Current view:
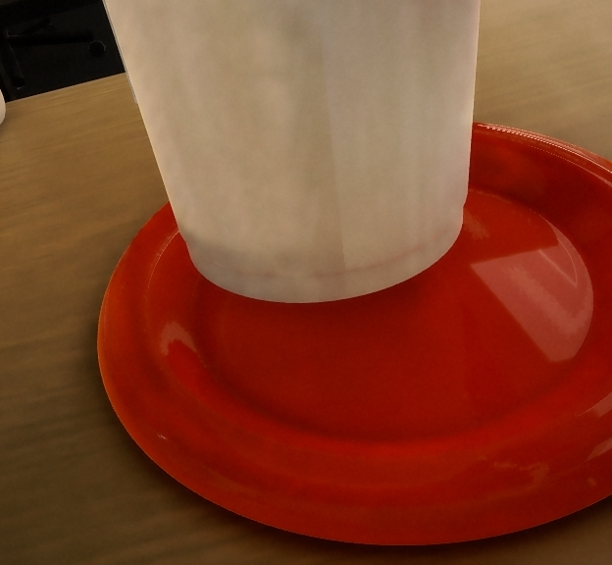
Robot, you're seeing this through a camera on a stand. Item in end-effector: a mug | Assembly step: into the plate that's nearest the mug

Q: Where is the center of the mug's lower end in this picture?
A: (321, 222)
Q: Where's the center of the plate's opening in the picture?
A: (378, 254)
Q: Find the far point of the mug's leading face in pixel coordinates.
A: (318, 162)
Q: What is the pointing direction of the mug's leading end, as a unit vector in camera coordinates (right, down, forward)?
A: [0.18, 0.81, 0.56]
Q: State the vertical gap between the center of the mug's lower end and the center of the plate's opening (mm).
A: 5.3 mm
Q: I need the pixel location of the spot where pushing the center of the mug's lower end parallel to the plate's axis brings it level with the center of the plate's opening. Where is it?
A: (323, 240)
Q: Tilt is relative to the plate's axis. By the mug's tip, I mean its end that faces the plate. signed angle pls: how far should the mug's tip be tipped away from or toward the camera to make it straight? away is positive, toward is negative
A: +4°
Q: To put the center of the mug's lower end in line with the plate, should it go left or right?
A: right
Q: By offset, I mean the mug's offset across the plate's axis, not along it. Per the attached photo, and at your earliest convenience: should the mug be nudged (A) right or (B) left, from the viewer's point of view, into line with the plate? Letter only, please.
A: A
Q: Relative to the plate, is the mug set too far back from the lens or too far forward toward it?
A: Too far back from the lens, 7.5 mm.
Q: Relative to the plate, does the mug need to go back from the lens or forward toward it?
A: Forward toward the lens, 7.5 mm.
